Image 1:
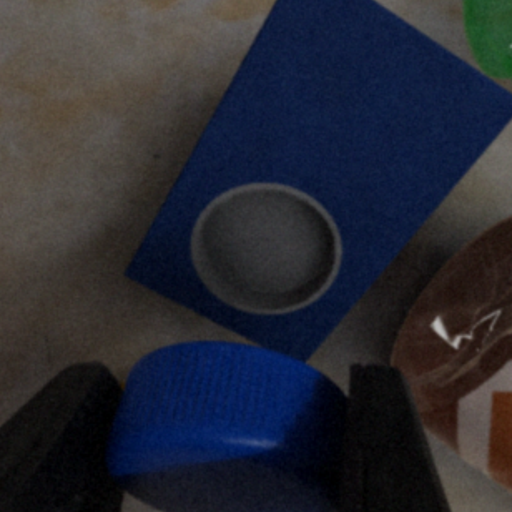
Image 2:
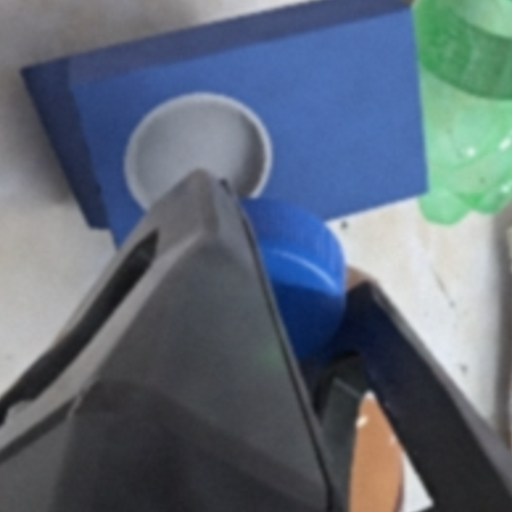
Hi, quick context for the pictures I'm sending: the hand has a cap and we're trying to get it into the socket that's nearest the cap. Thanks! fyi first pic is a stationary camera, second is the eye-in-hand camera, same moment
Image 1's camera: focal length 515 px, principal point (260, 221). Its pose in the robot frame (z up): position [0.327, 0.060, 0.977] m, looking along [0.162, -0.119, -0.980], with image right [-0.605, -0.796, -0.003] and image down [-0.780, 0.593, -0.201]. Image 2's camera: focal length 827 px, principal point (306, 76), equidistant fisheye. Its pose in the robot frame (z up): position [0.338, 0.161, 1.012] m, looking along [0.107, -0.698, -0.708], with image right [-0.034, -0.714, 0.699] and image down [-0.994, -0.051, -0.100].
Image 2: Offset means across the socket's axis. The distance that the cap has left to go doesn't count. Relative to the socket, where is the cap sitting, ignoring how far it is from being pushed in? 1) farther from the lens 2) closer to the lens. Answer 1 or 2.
2

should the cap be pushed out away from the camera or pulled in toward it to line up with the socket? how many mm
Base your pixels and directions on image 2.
pushed out away from the camera, 2.4 mm

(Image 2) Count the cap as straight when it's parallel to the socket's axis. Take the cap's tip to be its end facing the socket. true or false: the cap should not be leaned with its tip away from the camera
false

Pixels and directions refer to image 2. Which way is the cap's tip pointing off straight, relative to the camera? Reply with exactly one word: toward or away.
toward
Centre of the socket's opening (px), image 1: (265, 253)
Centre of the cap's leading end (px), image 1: (238, 405)
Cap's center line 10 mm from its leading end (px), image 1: (223, 484)
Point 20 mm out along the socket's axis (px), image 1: (258, 307)
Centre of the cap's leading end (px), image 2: (257, 266)
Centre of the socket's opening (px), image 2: (198, 162)
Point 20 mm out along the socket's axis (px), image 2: (213, 206)
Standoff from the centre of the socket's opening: 48.0 mm
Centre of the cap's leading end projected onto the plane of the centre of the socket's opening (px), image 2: (211, 148)
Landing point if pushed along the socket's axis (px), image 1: (262, 234)

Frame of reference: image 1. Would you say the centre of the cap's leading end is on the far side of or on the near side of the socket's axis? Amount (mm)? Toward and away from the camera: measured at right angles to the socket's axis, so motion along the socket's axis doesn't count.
4.4 mm to the near side
